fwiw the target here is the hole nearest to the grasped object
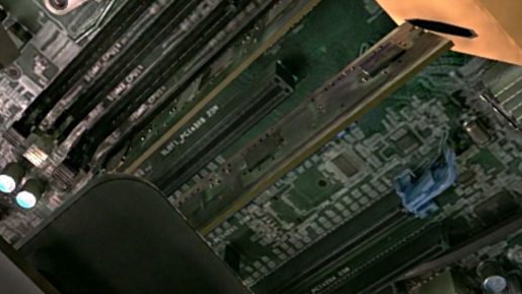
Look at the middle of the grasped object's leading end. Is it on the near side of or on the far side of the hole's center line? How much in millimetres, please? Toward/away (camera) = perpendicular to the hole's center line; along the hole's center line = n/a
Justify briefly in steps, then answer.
Leading end at (427, 32), hole at (437, 27)
Gap along the axis ≈ 2.1 mm
Pushed straight in, it lands at (434, 25)
Its miss has a component of 0.8 px to the far side
Scale that way ≈ 1.15 px/mm
Offset = 0.8 / 1.15 = 0.7 mm
Answer: 0.7 mm to the far side

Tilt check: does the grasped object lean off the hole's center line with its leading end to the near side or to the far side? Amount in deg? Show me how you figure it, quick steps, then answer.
If it were straight, the grasped object would be seen about 76° from end-on
It's seen about 79° from end-on
Its back end leans 79 - 76 = 3° to the far side, so its leading end points to the near side
Answer: 3 degrees to the near side

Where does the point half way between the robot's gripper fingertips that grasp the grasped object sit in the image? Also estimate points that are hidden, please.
(136, 275)

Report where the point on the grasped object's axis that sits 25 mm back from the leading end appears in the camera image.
(339, 99)

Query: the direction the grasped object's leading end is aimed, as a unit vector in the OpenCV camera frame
[0.77, -0.61, -0.18]

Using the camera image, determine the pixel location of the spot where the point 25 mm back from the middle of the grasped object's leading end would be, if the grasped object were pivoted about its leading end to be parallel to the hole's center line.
(350, 110)

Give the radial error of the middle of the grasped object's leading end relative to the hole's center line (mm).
1.1
